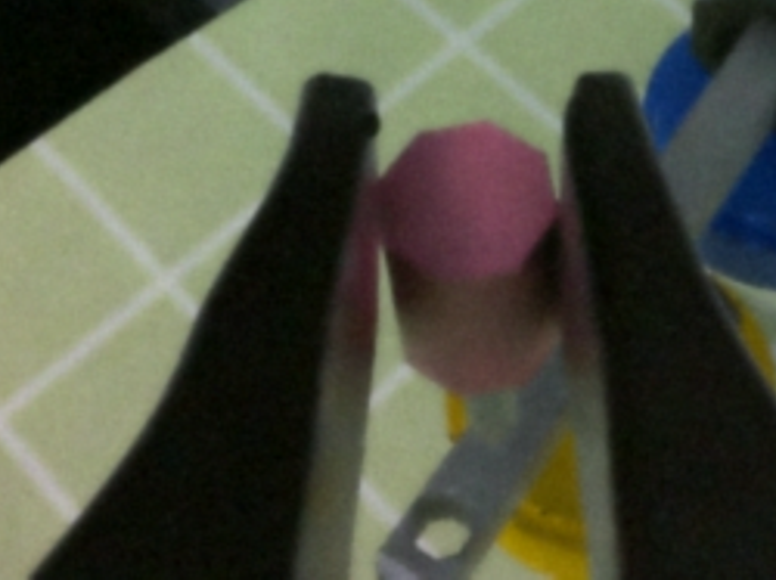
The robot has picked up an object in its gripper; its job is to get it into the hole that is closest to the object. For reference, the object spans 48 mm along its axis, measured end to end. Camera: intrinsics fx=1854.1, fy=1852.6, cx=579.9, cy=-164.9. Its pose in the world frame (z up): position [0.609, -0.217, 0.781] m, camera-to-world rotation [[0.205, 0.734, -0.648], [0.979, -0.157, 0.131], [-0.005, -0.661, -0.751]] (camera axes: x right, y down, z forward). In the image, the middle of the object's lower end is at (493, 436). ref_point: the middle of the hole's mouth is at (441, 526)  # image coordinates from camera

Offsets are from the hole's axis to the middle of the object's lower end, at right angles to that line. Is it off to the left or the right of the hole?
right
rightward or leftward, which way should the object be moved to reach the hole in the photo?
leftward
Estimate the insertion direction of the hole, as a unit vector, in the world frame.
[0.00, 0.00, -1.00]
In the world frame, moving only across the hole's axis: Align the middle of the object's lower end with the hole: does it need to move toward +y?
No
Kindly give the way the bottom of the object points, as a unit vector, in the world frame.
[0.00, 0.01, -1.00]
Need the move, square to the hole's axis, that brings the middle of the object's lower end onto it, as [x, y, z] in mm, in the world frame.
[-1.2, -6.8, 0.0]
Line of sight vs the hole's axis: 21 degrees
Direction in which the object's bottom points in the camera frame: [0.01, 0.66, 0.75]
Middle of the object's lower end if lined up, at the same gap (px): (427, 437)
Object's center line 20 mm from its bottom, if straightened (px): (485, 349)
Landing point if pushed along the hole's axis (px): (502, 524)
